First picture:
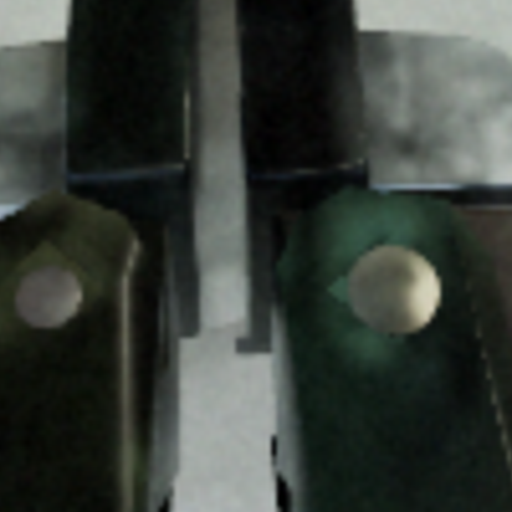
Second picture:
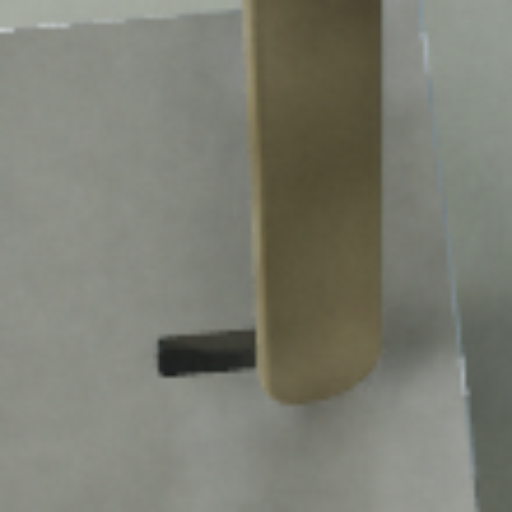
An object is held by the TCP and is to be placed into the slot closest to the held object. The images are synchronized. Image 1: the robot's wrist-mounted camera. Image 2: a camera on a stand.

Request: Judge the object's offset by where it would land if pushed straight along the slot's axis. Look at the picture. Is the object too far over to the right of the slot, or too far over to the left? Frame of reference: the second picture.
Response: right
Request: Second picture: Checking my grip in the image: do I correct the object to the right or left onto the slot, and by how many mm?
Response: Left, 4.7 mm
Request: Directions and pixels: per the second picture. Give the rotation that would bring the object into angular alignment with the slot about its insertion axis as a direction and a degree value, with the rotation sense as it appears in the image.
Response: clockwise 14 deg
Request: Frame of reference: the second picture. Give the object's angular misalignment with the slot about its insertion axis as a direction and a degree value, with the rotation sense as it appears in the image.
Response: anticlockwise 14 deg
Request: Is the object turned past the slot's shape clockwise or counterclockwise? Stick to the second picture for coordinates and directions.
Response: counterclockwise
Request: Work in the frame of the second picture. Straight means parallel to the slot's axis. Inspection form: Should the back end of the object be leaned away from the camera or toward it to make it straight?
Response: The back end should be leaned 11° toward the camera.
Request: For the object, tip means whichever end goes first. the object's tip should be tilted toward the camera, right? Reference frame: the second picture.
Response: no
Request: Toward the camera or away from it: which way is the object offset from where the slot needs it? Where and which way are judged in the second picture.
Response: Toward
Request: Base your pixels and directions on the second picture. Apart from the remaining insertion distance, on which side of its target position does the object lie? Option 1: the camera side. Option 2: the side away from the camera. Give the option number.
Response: 1
